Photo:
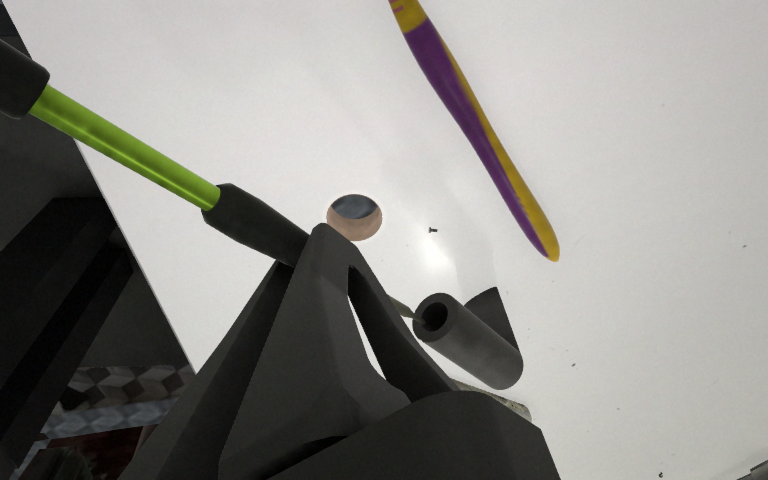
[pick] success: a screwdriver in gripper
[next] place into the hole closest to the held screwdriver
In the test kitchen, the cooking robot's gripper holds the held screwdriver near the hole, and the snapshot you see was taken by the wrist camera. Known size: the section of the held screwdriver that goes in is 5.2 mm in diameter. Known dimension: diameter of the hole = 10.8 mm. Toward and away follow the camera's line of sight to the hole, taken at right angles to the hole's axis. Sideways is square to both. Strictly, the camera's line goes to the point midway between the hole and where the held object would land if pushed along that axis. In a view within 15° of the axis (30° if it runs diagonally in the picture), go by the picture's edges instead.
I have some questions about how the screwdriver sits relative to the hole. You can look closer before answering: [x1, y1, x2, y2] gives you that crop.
[370, 270, 470, 370]
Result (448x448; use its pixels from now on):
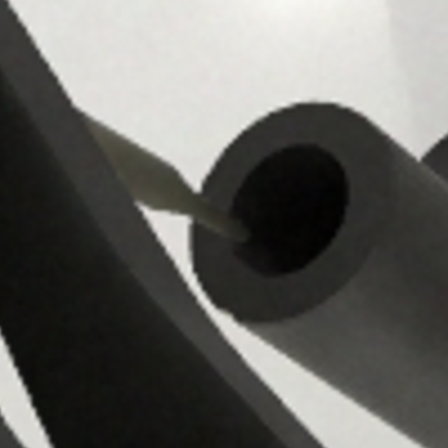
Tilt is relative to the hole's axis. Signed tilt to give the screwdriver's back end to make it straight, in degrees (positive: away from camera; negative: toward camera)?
+5°
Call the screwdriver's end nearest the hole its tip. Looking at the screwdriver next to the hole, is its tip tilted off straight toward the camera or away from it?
Its tip is tilted off away from the camera.
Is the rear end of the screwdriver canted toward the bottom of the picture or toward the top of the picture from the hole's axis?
Down
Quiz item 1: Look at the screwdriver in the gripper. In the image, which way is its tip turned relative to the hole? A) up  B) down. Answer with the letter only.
A
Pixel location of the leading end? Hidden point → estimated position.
(248, 238)
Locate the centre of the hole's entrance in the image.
(287, 209)
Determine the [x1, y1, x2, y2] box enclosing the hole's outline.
[228, 144, 348, 276]
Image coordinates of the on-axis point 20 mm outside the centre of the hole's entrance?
(131, 93)
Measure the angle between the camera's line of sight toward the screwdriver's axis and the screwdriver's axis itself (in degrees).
37
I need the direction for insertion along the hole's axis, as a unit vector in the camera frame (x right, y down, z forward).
[0.61, 0.50, 0.62]
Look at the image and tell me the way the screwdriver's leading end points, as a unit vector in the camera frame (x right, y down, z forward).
[0.59, 0.42, 0.69]
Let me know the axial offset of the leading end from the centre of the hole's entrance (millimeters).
1.8
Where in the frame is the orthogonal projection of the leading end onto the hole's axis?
(274, 199)
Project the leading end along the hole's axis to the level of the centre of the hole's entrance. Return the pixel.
(261, 247)
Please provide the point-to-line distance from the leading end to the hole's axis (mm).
3.4
